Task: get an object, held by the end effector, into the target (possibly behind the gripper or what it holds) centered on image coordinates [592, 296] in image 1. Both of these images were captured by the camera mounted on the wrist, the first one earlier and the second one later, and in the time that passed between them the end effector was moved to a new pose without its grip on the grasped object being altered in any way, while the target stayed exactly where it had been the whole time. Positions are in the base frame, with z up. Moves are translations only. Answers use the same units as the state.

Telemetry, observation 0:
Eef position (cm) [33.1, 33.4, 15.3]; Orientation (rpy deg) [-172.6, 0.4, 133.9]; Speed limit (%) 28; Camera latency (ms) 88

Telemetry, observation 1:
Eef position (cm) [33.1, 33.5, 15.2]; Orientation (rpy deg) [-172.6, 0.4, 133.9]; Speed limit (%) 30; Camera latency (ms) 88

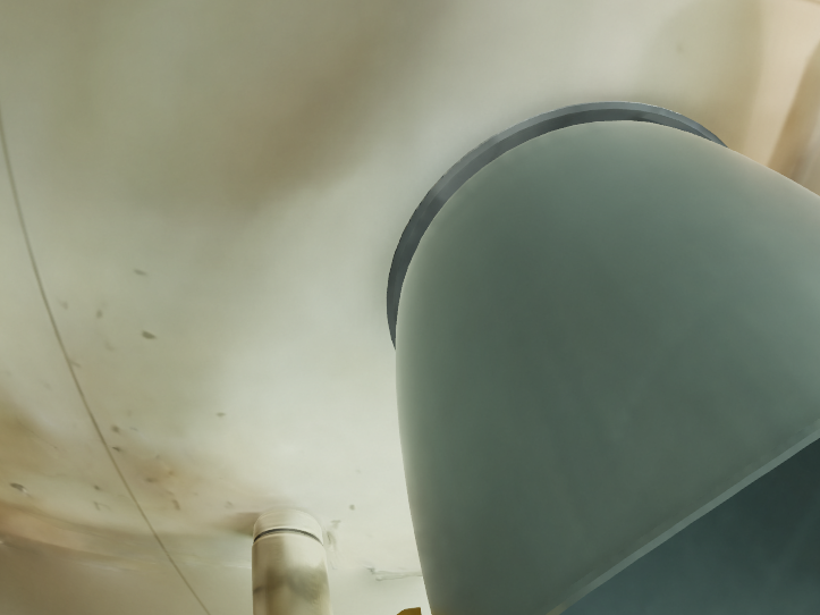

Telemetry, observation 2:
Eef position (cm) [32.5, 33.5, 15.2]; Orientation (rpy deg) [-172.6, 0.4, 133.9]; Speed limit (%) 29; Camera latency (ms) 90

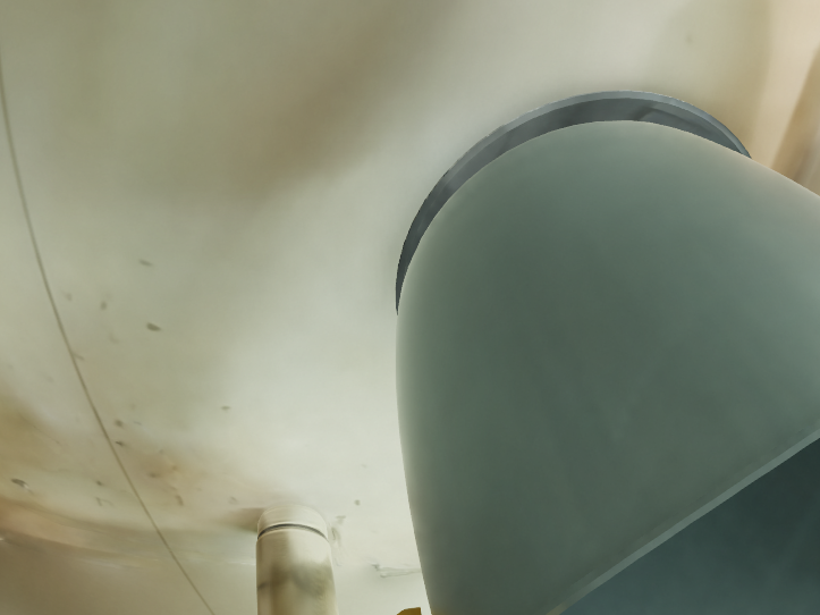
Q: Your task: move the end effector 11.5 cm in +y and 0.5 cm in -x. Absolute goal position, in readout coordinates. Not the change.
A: [32.0, 45.0, 15.2]
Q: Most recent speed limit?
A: 29%
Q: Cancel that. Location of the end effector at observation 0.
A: [33.1, 33.4, 15.3]
